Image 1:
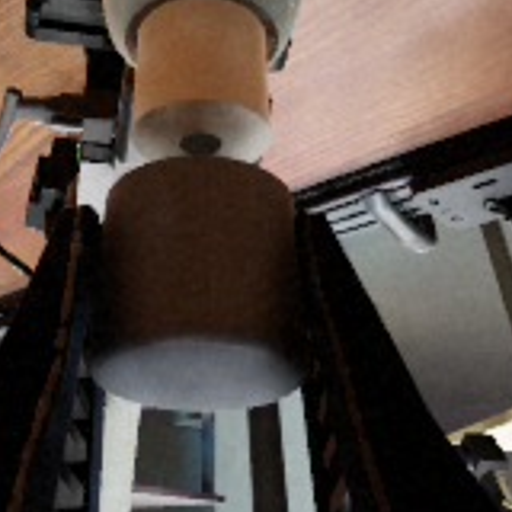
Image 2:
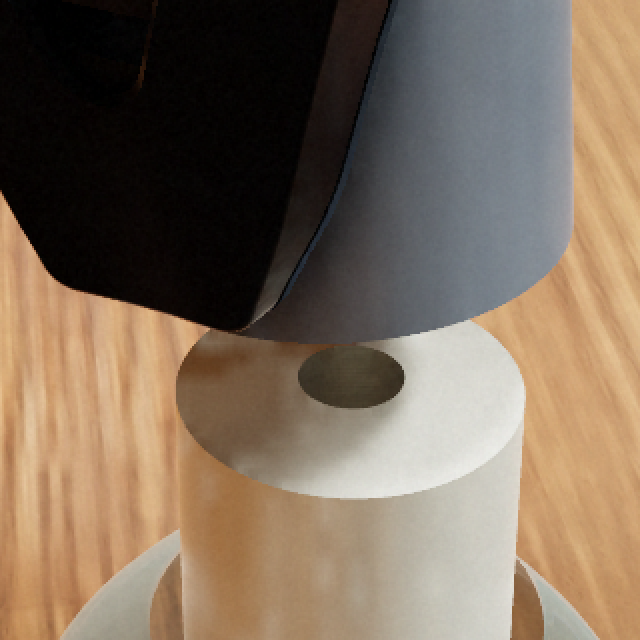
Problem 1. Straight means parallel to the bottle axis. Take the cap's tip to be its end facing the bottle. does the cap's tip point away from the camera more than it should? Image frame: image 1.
yes
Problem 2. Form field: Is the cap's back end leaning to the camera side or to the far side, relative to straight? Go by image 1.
The back end leans 5° to the camera side.
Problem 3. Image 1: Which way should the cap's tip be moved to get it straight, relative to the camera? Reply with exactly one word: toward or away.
toward
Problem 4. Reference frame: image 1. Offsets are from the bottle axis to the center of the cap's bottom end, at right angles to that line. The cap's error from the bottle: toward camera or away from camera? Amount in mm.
Toward camera, 0.7 mm.
